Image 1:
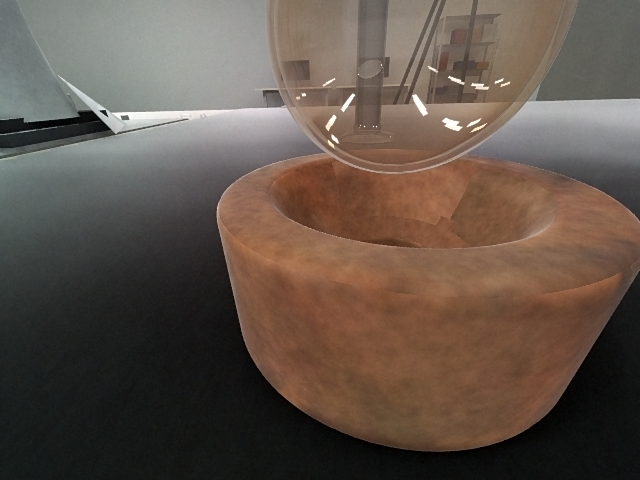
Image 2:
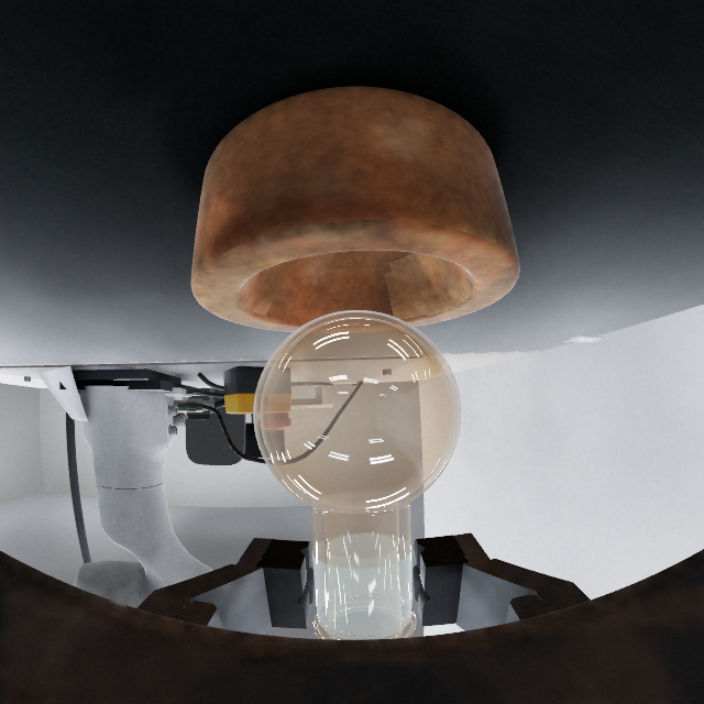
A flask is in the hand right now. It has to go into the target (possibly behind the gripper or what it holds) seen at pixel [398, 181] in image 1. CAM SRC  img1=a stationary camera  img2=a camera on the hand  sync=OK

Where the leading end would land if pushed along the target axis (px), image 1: (386, 181)
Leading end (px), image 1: (387, 170)
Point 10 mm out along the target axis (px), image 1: (403, 134)
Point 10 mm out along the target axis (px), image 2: (359, 342)
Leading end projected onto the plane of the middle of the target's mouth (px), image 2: (353, 304)
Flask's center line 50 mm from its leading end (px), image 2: (360, 518)
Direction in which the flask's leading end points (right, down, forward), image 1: [0.01, 0.89, 0.46]
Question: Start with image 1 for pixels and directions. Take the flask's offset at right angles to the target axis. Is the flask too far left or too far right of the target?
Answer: left
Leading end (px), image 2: (353, 314)
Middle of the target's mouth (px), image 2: (356, 301)
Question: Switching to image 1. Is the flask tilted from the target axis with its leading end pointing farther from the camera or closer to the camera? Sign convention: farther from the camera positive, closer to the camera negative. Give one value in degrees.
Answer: -1.2
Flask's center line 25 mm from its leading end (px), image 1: (402, 30)
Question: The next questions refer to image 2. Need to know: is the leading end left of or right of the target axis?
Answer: Left
